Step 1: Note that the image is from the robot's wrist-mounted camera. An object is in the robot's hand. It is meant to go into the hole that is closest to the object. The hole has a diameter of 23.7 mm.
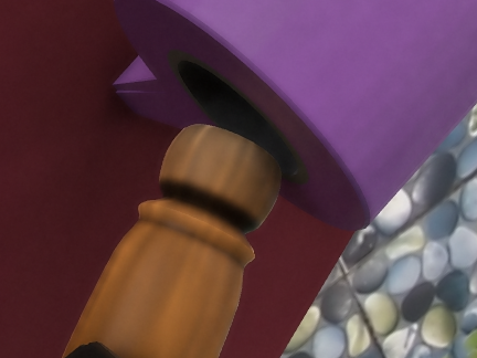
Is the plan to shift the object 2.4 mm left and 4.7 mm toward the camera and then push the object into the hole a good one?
No. Tilt the object's back end 17° left and 7° away from the camera, pivoting on its leading end. Then make that move, and guide it straight in.
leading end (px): (234, 147)
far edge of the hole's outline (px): (226, 132)
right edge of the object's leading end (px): (283, 171)
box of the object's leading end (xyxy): [184, 118, 285, 173]
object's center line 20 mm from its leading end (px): (182, 264)
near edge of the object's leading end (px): (245, 133)
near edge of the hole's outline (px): (250, 104)
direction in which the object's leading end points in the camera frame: [0.40, -0.91, 0.11]
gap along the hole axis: 2.3 mm
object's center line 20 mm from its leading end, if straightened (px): (147, 243)
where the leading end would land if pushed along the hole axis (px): (244, 136)
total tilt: 18°
